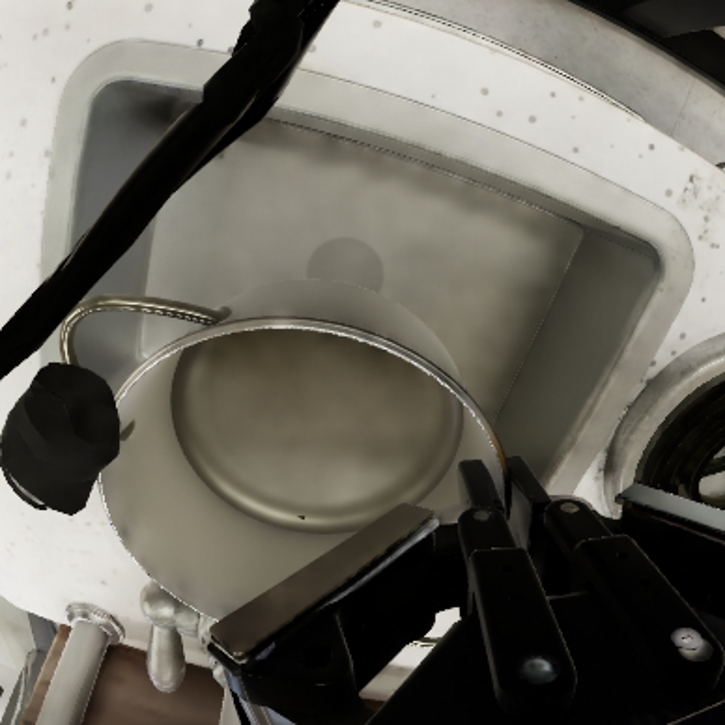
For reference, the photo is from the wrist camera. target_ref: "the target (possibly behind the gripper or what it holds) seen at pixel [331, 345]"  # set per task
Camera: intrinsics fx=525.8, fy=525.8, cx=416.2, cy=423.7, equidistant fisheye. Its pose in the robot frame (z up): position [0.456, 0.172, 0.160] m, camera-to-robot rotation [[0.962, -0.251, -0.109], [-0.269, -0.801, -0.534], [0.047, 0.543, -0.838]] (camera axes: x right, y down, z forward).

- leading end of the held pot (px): (315, 416)
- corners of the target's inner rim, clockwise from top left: (95, 75), (674, 256), (510, 547), (67, 435)
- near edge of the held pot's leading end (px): (344, 293)
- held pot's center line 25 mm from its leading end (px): (308, 453)
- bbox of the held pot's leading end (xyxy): [189, 290, 446, 513]
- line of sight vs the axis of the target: 25°
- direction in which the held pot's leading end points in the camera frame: [-0.06, -0.54, 0.84]
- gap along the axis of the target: 6.9 mm
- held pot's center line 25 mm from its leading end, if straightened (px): (307, 453)
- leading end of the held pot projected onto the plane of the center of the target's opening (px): (317, 407)

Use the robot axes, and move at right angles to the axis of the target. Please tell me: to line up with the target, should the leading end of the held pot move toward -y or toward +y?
+y

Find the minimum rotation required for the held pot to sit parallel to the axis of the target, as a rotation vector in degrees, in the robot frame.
[0, -1, 0]

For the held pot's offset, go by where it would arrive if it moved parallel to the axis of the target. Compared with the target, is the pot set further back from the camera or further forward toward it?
Further back

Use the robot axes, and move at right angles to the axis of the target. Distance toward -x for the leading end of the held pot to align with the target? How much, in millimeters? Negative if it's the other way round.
-14.7
